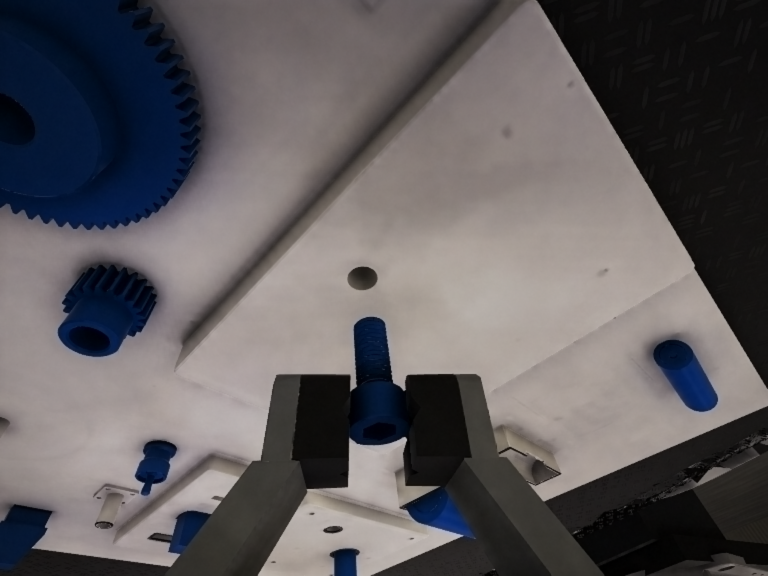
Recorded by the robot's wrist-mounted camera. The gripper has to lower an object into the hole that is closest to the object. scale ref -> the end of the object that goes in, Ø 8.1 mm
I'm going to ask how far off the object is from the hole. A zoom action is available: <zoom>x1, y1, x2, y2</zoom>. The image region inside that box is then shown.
<zoom>270, 200, 500, 430</zoom>
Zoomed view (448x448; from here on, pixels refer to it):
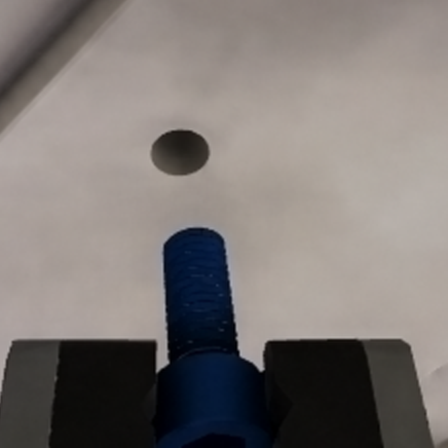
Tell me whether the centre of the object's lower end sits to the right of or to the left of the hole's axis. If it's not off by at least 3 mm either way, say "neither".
neither
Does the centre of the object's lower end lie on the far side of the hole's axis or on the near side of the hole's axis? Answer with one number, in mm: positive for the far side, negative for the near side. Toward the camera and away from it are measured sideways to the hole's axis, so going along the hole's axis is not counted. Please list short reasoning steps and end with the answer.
Leading end at (193, 246), hole at (180, 153)
Gap along the axis ≈ 23.4 mm
Pushed straight in, it lands at (182, 137)
Its miss has a component of 16.3 px to the near side
Scale that way ≈ 5.09 px/mm
Offset = 16.3 / 5.09 = 3.2 mm
Answer: -3.2
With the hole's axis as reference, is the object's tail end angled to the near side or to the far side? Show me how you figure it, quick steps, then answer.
Leading end at (193, 246)
20 mm back along its center line: (206, 382)
If it were straight, that would be at (206, 377)
The difference has a component of 6.0 px to the far side
At about 5.31 px/mm, that's 6.0 / 5.31 = 1.1 mm
Its tail end leans asin(1.1 / 20) = 3° that way, so its leading end points to the near side
Answer: far side
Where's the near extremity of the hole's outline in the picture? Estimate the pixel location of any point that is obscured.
(177, 130)
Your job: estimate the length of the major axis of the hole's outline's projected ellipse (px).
58 px
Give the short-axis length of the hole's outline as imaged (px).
45 px
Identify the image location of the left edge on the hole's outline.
(151, 156)
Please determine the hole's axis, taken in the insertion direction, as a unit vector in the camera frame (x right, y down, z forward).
[-0.10, -0.64, 0.76]
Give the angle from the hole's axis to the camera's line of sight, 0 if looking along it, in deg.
39 degrees
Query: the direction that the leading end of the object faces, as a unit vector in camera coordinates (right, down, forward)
[-0.10, -0.68, 0.72]
